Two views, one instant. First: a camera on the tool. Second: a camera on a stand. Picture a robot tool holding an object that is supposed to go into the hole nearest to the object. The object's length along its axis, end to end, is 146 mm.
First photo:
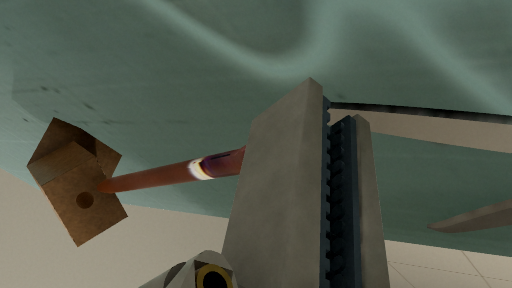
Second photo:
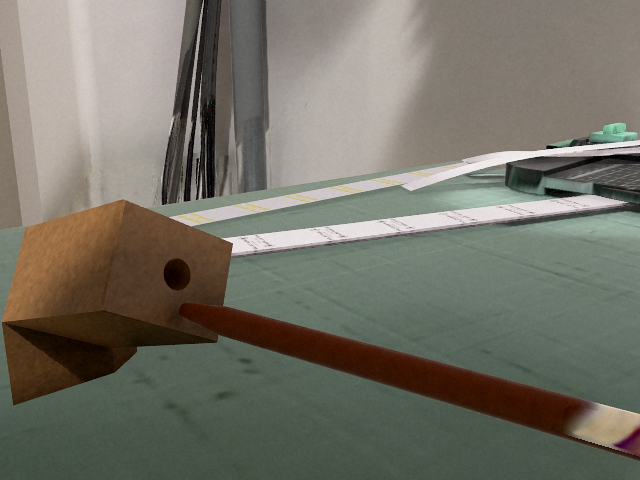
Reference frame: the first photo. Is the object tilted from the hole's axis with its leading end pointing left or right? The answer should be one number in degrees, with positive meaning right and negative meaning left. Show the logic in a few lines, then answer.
Leading end at (100, 187)
50 mm back along its center line: (145, 178)
If it were straight, that would be at (133, 216)
The difference has a component of 14.9 px right
At about 2.67 px/mm, that's 14.9 / 2.67 = 5.6 mm
Its rear end leans asin(5.6 / 50) = 6° that way, so its leading end points left
Answer: -6
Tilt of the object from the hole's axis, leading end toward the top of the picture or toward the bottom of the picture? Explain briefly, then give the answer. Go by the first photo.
Leading end at (100, 187)
50 mm back along its center line: (145, 178)
If it were straight, that would be at (133, 216)
The difference has a component of 34.9 px toward the top of the picture
At about 2.64 px/mm, that's 34.9 / 2.64 = 13.2 mm
Its rear end leans asin(13.2 / 50) = 15° that way, so its leading end points toward the bottom of the picture
Answer: down
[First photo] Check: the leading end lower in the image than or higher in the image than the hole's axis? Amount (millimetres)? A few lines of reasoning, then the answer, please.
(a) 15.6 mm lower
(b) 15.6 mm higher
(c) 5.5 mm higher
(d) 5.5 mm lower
Leading end at (100, 187), hole at (85, 200)
Gap along the axis ≈ 2.3 mm
Pushed straight in, it lands at (99, 186)
Its miss has a component of 12.0 px toward the top of the picture
Scale that way ≈ 2.19 px/mm
Offset = 12.0 / 2.19 = 5.5 mm
Answer: c
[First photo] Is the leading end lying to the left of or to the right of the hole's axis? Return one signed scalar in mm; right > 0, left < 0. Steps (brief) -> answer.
Leading end at (100, 187), hole at (85, 200)
Gap along the axis ≈ 2.3 mm
Pushed straight in, it lands at (99, 186)
Its miss has a component of 15.0 px right
Scale that way ≈ 2.3 px/mm
Offset = 15.0 / 2.3 = 6.5 mm
Answer: 6.5
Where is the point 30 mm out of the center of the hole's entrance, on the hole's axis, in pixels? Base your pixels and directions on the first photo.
(101, 217)
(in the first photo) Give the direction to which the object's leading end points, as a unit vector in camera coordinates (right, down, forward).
[-0.56, 0.13, 0.82]
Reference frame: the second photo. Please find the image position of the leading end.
(184, 310)
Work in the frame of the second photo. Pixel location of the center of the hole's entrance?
(177, 274)
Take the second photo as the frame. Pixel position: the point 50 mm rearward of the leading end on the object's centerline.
(368, 360)
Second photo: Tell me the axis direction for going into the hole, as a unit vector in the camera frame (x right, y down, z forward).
[-0.74, 0.13, 0.66]
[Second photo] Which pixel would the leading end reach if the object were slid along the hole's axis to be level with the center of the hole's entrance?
(178, 310)
